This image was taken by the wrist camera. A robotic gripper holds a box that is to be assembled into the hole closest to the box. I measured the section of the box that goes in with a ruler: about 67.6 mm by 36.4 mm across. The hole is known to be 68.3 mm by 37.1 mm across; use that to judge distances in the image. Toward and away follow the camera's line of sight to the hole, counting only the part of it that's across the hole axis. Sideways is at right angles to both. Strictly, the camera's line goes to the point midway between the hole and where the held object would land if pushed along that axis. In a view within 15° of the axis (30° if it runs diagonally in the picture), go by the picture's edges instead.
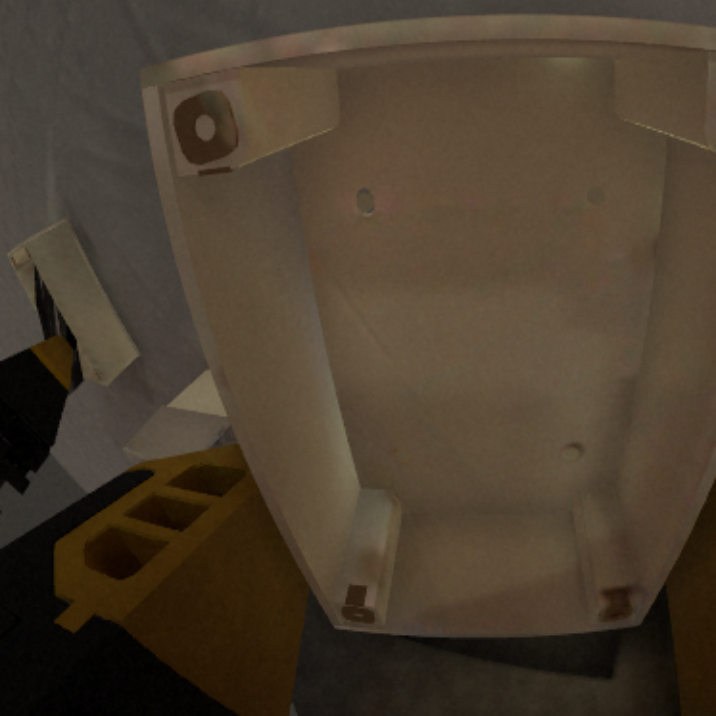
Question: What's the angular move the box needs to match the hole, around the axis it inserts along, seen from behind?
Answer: 18.4 degrees clockwise
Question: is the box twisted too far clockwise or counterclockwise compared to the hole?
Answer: counterclockwise
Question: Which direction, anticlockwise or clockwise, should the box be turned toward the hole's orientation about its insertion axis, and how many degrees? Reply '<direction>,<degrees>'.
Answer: clockwise,18.4
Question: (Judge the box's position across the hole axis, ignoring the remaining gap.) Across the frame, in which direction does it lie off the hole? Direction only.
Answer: right
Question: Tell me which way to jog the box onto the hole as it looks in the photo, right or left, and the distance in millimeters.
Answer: Left, 2 millimeters
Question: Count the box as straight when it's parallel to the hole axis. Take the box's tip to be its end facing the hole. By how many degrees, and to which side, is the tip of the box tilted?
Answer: 13.0° to the left
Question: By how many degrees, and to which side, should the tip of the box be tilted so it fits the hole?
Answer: 13.0° to the right
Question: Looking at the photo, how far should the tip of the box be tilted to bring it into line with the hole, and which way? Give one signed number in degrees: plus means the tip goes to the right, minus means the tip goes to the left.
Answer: 13.0°
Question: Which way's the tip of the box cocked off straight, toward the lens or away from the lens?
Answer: Away
